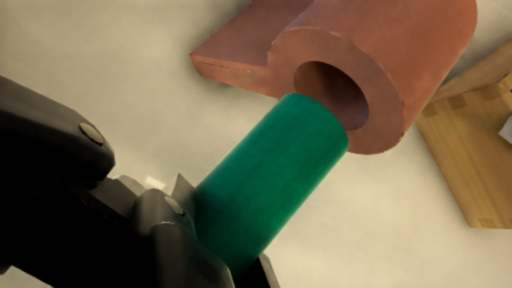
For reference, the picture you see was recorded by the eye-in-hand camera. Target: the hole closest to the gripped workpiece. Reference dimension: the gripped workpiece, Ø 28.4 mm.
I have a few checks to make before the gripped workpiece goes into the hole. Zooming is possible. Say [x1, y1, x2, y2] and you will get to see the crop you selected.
[170, 18, 440, 288]
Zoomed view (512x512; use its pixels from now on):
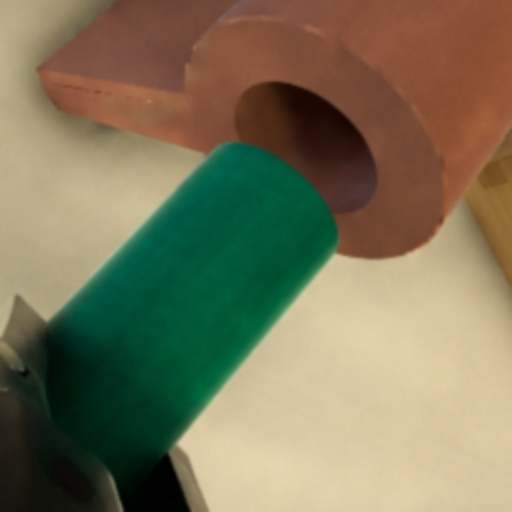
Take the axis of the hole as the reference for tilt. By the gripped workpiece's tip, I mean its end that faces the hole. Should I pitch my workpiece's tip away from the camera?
Yes.
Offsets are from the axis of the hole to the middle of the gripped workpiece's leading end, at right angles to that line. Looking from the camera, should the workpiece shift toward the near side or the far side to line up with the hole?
Far side
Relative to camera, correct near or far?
Far
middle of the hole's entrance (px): [302, 151]
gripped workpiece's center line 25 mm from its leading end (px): [184, 300]
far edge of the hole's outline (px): [272, 185]
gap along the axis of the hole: 14.9 mm
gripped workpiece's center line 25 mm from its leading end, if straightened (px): [188, 299]
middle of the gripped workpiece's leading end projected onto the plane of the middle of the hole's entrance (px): [318, 149]
